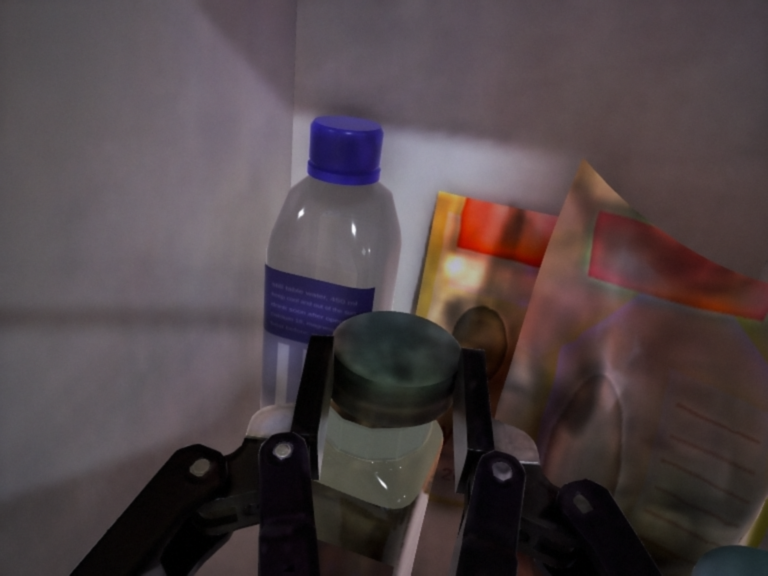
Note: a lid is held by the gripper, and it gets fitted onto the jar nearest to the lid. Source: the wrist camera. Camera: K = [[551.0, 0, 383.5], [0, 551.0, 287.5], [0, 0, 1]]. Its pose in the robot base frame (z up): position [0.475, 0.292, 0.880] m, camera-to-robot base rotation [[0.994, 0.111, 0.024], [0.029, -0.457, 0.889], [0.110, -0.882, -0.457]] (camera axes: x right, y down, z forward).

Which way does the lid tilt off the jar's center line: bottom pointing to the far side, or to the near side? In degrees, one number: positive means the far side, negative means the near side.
0
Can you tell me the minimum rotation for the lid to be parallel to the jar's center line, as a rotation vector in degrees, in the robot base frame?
[0, -1, 0]
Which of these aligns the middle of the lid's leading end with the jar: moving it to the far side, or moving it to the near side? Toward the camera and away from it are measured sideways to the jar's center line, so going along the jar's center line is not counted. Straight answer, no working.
Near side
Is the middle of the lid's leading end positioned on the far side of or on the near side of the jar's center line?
Far side
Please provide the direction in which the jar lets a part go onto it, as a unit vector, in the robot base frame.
[0.00, 0.00, -1.00]
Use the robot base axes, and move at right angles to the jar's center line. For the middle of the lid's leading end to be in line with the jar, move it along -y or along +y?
-y
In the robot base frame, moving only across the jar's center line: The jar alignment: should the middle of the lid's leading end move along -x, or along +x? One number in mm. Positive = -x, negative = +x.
4
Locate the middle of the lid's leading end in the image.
[390, 382]
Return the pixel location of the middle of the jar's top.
[377, 392]
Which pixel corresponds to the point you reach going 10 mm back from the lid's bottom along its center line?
[394, 358]
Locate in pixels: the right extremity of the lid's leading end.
[455, 393]
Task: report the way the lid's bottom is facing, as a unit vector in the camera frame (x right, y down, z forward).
[-0.13, 0.88, 0.45]
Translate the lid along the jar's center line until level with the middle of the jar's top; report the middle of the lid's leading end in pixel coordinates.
[389, 387]
